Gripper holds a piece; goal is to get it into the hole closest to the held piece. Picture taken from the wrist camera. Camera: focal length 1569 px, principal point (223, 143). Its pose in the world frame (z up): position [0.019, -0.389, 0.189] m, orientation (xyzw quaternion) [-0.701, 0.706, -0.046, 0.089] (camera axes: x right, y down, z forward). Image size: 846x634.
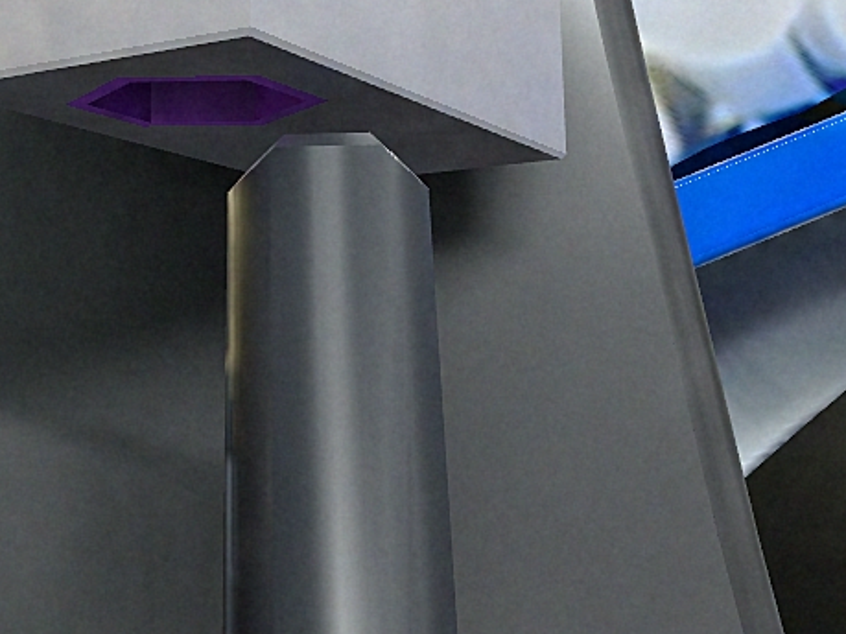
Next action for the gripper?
Tilt the piece's rear end 21 degrees away from the viewer, pivoting on its leading end. Move the piece 1.16 cm to the left and 0.80 cm away from the viewer. Then guide it straight in.
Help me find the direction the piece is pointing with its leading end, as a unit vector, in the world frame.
[0.93, 0.01, -0.36]
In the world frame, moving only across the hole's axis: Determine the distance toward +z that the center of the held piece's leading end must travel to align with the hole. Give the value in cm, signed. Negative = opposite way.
-0.75
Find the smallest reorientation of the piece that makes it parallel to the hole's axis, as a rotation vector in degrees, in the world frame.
[0, -21, -1]
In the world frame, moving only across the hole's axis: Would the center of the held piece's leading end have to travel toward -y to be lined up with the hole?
no
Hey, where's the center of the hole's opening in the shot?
(196, 102)
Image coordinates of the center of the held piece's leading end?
(327, 171)
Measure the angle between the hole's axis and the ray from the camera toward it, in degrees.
78
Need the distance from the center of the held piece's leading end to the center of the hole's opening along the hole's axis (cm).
0.78
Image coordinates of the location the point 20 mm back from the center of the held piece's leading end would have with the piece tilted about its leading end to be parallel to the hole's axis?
(330, 408)
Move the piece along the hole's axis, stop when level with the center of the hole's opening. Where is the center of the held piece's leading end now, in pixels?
(326, 82)
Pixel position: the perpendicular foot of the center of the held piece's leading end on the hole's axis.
(195, 186)
